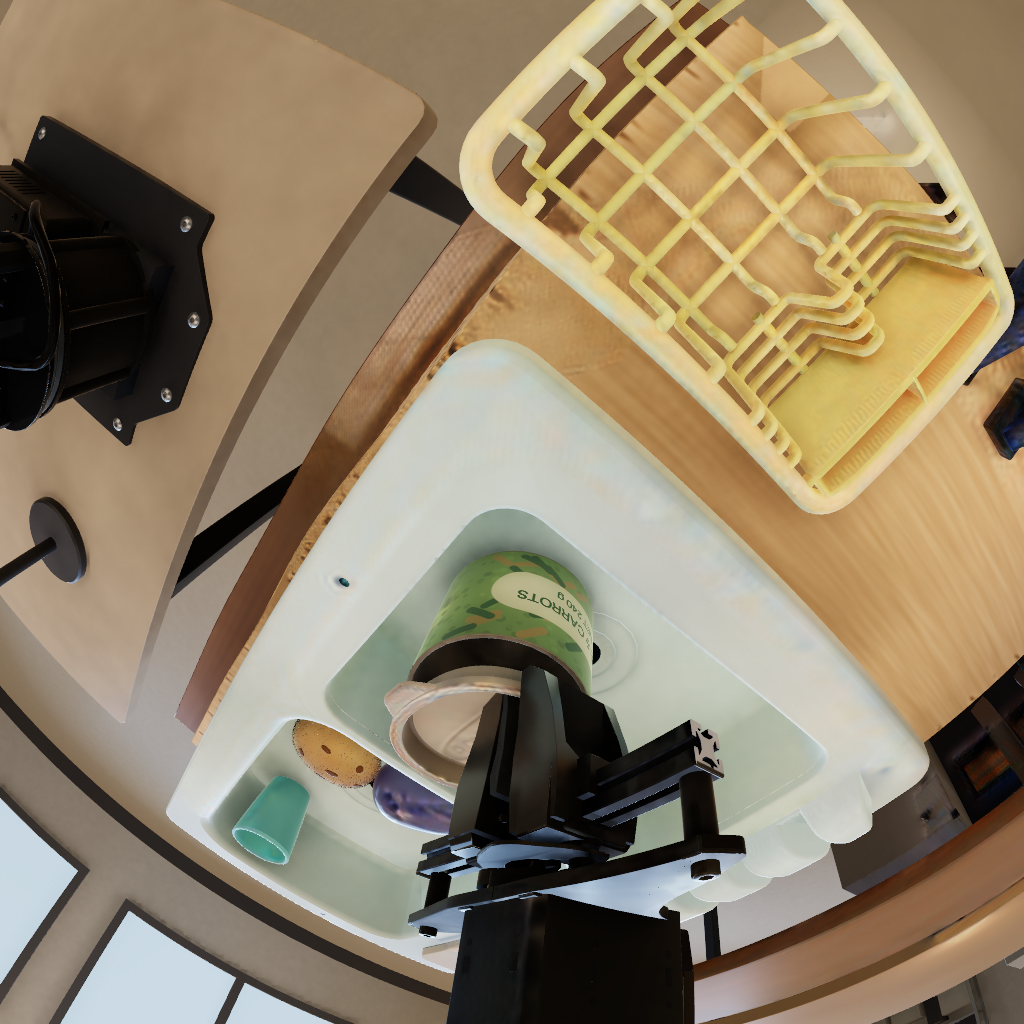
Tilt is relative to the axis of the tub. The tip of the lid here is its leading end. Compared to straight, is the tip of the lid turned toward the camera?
Yes
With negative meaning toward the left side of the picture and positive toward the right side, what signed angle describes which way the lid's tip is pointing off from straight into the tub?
-6°
